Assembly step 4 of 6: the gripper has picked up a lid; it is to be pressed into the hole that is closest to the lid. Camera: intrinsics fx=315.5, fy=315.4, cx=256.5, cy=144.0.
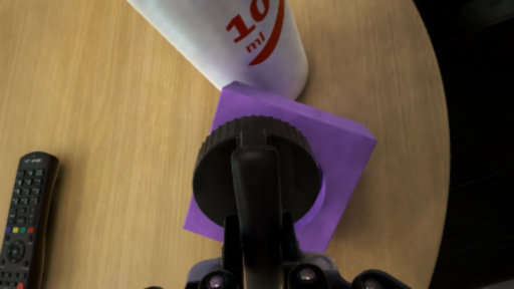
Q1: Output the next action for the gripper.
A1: Tilt the lid's tail end 12° left and 12° toward the camera, pivoting on its leading end. Move the lid 13 mm right and 20 mm away from the camera. Then slide it straight in.
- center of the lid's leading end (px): (255, 167)
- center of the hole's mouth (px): (271, 188)
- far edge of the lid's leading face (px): (243, 209)
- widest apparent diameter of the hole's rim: 106 px
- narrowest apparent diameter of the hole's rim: 96 px
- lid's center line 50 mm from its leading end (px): (259, 231)
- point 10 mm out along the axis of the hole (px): (270, 194)
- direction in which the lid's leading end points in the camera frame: [-0.04, -0.52, 0.85]
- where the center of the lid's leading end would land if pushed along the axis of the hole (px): (259, 156)
